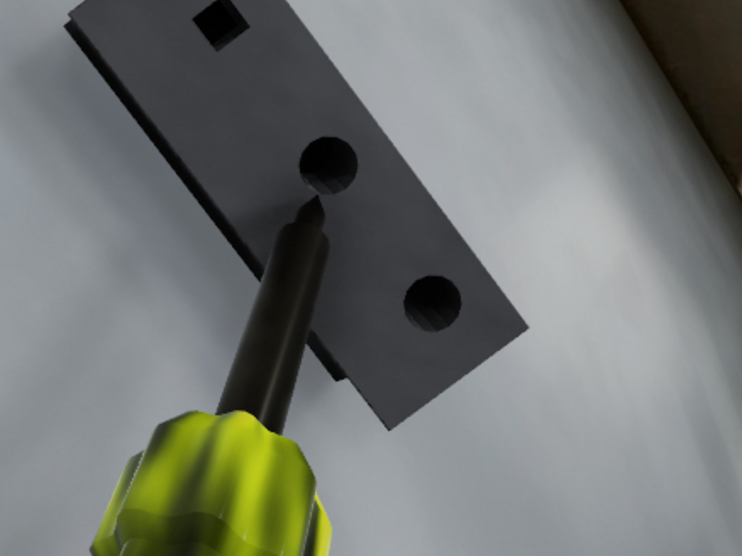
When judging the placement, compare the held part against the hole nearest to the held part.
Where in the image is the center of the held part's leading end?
(317, 194)
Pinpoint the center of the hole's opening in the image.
(328, 165)
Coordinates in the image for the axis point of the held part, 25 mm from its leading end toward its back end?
(291, 282)
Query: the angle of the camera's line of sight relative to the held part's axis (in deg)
35.3
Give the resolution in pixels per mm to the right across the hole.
5.6
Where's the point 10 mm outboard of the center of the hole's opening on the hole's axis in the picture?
(340, 175)
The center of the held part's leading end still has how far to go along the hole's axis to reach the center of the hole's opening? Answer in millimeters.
Unclear when looking along the axis: about 0 to 12 mm. A side view would help.
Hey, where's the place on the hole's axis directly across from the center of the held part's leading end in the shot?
(329, 166)
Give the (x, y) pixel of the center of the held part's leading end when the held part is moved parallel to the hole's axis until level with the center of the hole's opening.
(317, 193)
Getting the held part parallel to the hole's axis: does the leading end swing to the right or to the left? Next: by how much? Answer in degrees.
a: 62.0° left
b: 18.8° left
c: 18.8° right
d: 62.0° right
b
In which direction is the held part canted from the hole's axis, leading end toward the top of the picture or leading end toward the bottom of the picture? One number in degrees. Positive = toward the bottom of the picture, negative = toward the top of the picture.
-23.0
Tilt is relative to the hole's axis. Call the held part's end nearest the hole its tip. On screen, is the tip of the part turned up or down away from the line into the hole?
up
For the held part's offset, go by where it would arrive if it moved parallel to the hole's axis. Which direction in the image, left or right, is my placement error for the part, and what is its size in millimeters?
Left, 2 mm
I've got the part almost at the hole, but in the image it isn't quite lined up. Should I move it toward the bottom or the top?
top
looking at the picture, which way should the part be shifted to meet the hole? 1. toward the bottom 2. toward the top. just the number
2
